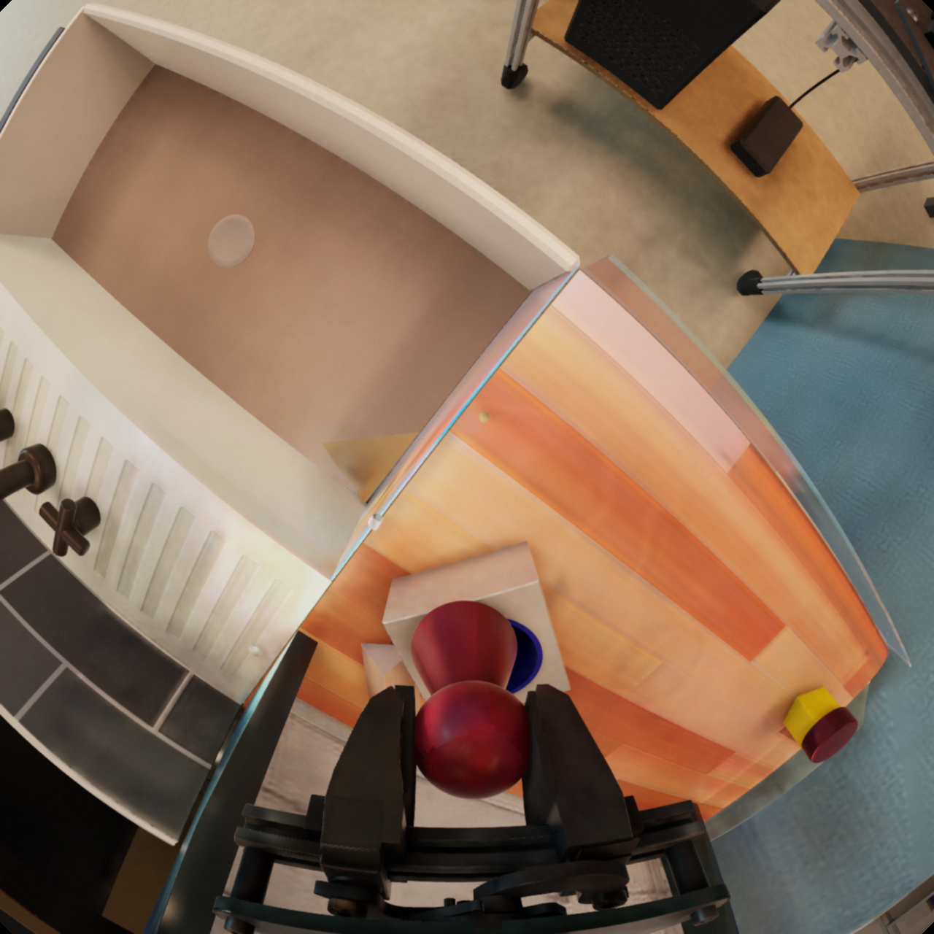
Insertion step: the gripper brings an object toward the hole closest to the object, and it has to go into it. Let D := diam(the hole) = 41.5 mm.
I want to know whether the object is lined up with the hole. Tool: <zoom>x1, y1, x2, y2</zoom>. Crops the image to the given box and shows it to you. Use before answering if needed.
<zoom>290, 520, 670, 900</zoom>
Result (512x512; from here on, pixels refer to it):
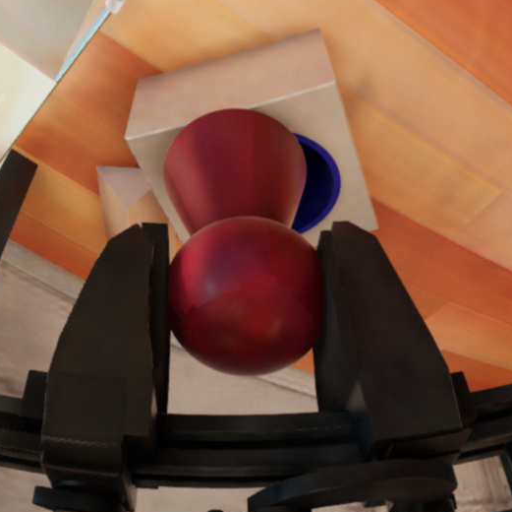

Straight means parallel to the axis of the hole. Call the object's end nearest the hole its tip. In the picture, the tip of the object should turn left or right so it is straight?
right

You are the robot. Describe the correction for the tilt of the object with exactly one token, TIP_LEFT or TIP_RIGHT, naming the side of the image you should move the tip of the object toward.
TIP_RIGHT

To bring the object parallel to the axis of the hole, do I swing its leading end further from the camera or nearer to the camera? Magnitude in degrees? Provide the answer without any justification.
14.2° nearer

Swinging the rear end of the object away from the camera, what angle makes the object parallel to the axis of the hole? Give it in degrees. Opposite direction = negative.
14.2

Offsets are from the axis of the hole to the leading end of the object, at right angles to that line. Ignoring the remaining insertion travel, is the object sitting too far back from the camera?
No.

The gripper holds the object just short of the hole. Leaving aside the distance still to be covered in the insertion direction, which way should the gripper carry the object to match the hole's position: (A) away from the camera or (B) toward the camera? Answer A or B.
A
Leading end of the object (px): (234, 172)
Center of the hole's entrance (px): (262, 191)
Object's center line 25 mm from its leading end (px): (238, 217)
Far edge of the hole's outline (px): (264, 238)
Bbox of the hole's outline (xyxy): [191, 135, 333, 238]
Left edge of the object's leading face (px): (163, 175)
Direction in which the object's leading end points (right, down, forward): [-0.04, -0.05, 1.00]
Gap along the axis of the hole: 5 mm
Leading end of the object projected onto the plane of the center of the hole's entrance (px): (234, 160)
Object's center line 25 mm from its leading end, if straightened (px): (236, 237)
